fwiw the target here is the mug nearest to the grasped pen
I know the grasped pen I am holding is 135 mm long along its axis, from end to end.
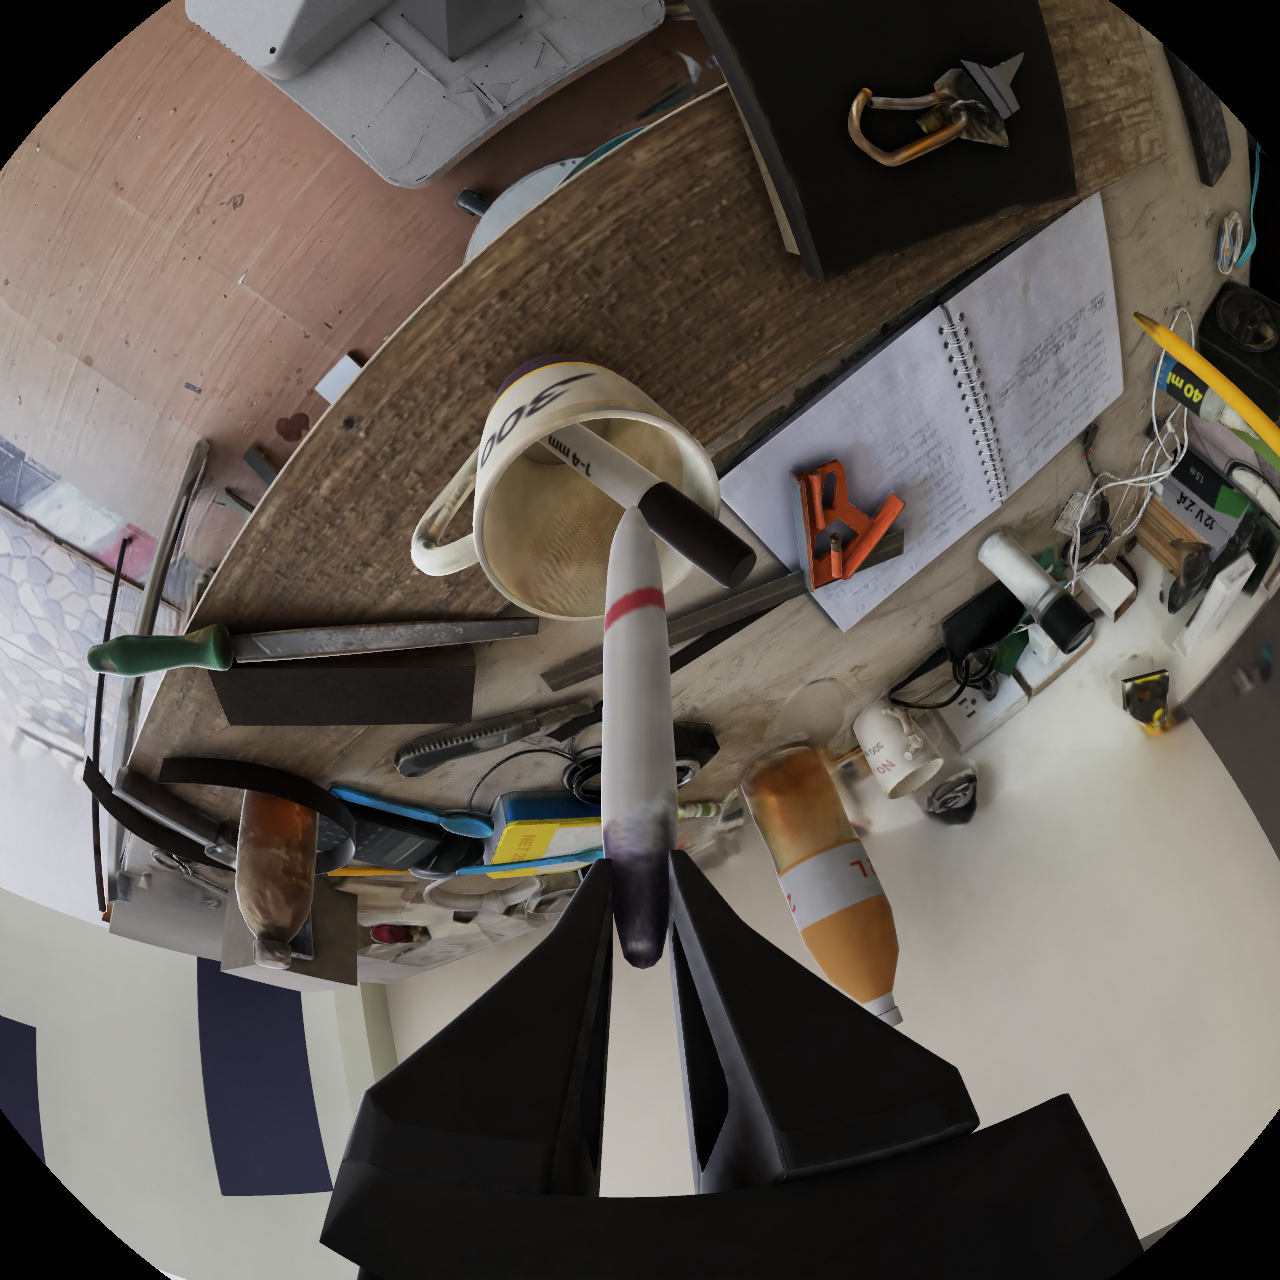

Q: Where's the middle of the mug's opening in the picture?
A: (600, 527)
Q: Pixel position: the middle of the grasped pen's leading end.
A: (633, 506)
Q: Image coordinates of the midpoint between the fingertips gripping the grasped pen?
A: (639, 876)
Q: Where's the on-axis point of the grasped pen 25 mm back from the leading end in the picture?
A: (634, 560)
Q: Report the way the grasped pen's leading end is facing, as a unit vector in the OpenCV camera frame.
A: [-0.02, -0.80, 0.60]
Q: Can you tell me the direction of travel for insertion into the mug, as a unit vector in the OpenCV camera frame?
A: [-0.29, -0.70, 0.65]
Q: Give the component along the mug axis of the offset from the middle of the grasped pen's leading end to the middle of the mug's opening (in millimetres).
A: 1
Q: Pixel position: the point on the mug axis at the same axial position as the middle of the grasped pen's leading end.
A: (601, 529)
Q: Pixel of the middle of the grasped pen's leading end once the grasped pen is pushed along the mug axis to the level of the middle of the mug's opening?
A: (631, 504)
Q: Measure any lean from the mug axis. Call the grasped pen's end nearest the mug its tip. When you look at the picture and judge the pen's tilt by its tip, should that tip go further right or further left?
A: The tip should go further left.
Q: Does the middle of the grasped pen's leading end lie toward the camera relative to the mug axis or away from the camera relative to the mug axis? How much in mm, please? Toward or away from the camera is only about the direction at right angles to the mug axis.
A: 3 mm toward
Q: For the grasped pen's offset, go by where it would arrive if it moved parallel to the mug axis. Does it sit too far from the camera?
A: No.
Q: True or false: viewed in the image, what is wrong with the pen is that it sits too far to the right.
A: True
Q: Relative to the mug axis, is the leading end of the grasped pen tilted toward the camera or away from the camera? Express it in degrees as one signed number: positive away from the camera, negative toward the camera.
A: -1
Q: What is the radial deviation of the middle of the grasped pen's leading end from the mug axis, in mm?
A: 13
